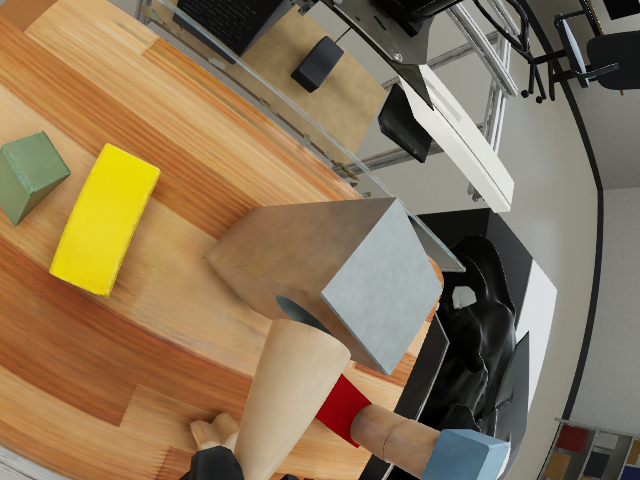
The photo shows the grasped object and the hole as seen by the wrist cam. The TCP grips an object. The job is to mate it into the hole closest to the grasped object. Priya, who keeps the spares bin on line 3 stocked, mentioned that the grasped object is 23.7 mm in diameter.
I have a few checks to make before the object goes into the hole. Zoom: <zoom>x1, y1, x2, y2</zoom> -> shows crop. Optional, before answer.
<zoom>100, 110, 470, 480</zoom>
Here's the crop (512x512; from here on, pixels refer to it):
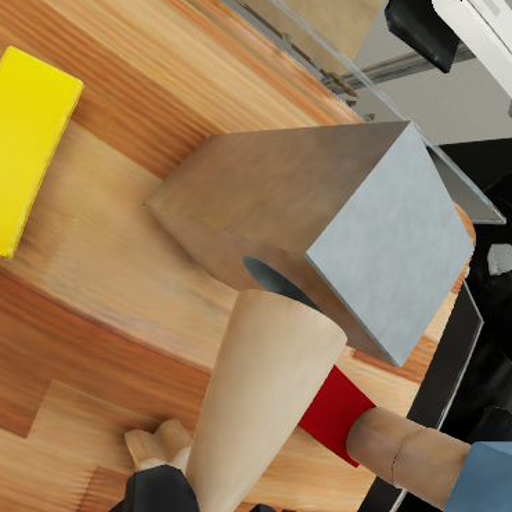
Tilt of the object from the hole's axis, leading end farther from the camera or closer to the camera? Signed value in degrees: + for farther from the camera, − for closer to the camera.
+9
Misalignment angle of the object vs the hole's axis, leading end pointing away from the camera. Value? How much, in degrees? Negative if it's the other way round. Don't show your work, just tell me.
+9
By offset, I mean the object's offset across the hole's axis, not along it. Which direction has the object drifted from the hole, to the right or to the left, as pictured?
It has drifted to the right.
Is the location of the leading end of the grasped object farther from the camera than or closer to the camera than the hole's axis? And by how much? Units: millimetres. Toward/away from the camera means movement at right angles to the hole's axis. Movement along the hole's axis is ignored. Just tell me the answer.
closer, 23.9 mm
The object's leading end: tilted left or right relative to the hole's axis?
left
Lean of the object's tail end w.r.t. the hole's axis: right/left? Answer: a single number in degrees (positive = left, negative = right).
-14
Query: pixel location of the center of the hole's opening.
(284, 292)
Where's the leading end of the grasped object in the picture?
(291, 320)
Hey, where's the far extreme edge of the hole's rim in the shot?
(278, 301)
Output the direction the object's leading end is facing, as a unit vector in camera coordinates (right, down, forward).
[0.37, -0.73, 0.57]
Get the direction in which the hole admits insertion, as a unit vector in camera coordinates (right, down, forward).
[0.61, -0.68, 0.41]
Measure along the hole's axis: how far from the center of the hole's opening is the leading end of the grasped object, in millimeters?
8.6 mm
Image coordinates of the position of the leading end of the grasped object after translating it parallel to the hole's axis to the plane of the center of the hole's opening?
(316, 288)
